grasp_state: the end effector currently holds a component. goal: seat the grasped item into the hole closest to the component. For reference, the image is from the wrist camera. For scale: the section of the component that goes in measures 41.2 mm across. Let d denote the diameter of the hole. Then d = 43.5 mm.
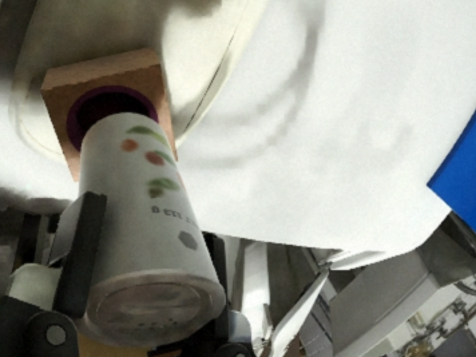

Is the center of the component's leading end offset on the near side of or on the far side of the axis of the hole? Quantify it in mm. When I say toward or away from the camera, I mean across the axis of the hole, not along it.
4.9 mm to the near side
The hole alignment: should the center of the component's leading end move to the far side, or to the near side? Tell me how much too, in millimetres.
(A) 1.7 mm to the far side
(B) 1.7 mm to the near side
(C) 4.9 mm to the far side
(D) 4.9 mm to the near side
C
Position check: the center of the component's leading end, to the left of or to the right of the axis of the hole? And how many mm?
5.4 mm right
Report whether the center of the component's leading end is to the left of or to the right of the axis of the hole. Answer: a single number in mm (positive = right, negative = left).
+5.4
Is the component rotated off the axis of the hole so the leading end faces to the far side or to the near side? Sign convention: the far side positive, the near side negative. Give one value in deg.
+3.4
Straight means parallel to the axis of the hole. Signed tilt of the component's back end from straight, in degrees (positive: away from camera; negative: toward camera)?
-3.4°
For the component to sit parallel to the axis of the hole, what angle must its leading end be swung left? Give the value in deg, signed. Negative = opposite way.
-0.8
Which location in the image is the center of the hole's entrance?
x=112, y=127
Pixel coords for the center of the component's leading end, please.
x=125, y=151
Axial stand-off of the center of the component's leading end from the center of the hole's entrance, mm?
30.4 mm
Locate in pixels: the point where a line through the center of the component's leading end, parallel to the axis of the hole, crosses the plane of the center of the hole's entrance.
x=121, y=118
